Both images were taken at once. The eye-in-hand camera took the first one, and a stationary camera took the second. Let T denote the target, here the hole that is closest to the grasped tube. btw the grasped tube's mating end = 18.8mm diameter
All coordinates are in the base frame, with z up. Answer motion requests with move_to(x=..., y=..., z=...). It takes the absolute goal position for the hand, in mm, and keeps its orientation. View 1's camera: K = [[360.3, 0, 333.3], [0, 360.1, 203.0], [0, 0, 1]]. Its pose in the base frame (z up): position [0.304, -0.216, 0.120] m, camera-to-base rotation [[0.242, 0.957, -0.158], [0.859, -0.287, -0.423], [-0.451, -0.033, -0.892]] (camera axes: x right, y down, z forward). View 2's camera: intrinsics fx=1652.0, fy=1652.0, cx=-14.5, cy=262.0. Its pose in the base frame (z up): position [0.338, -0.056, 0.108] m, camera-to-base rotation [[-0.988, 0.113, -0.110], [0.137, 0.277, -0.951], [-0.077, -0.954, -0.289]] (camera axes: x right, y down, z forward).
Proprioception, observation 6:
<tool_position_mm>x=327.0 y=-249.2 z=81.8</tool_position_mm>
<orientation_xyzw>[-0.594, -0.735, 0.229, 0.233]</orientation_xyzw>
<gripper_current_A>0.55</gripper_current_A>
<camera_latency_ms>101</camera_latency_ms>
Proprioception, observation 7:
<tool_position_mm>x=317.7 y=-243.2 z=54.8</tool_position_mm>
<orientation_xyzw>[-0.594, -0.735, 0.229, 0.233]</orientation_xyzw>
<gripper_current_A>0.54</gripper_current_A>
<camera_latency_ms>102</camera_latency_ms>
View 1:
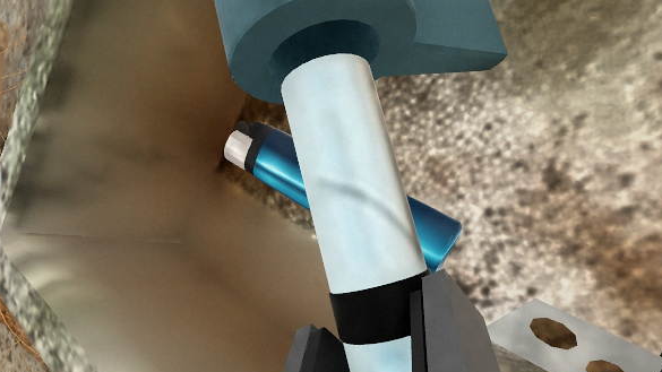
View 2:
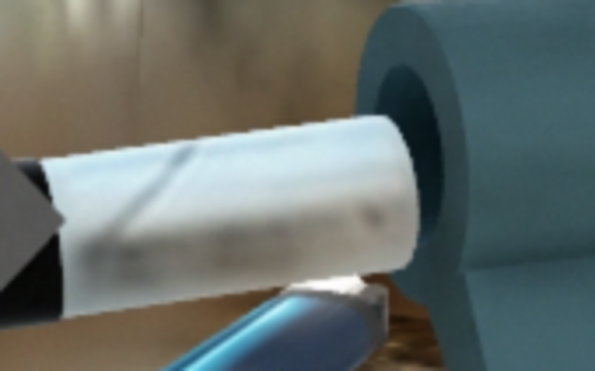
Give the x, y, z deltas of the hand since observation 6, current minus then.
x=-9.3 y=6.0 z=-27.0
